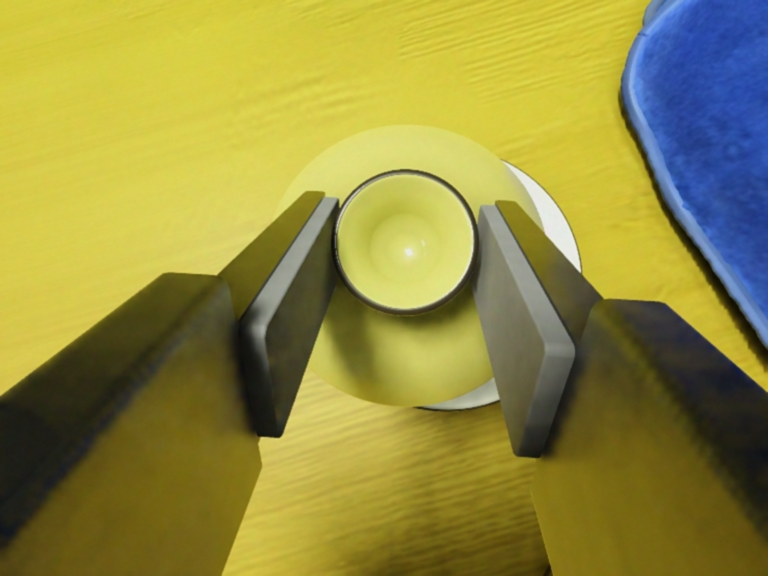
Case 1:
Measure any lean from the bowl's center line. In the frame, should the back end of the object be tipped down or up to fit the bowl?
up
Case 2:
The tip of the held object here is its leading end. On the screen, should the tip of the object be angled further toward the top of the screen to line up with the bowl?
No
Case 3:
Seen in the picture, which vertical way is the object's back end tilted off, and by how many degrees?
Down, 9°
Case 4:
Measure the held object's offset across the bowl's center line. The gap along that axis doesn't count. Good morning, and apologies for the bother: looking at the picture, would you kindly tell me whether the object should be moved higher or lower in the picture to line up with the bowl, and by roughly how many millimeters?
Higher, by 5 mm
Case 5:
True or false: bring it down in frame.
False
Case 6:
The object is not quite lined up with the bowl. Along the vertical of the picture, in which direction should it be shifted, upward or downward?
Upward
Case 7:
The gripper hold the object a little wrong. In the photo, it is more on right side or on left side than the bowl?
Left side
